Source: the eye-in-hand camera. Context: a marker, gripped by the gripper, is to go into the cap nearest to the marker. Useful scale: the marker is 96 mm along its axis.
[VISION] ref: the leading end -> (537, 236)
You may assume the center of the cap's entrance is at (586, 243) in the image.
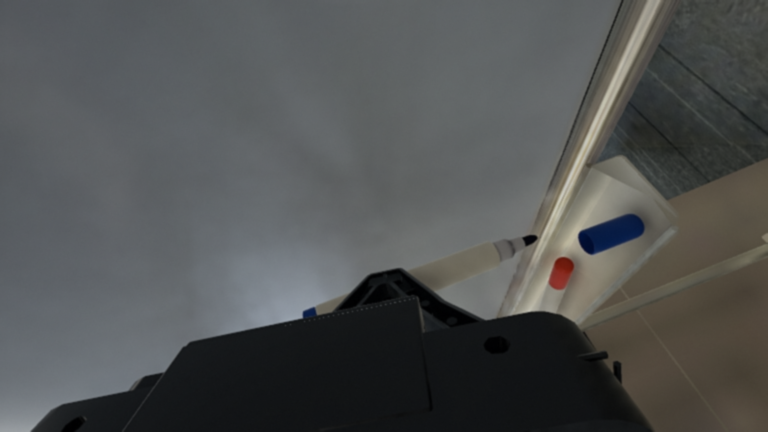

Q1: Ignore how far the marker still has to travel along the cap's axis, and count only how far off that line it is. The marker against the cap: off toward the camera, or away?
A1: toward the camera
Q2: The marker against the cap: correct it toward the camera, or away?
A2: away
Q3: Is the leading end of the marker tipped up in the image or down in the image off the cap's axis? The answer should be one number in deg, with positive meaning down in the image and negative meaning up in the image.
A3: +1
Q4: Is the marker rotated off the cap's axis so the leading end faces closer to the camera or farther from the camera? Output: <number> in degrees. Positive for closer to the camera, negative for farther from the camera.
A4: -6
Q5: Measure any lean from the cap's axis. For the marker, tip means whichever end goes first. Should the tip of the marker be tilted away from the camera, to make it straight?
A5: No
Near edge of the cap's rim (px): (592, 241)
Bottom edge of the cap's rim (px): (591, 253)
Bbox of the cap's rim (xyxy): [578, 232, 594, 253]
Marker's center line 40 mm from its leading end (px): (447, 271)
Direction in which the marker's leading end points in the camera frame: [0.93, -0.32, 0.17]
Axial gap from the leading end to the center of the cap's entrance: 18.8 mm
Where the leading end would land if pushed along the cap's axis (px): (578, 220)
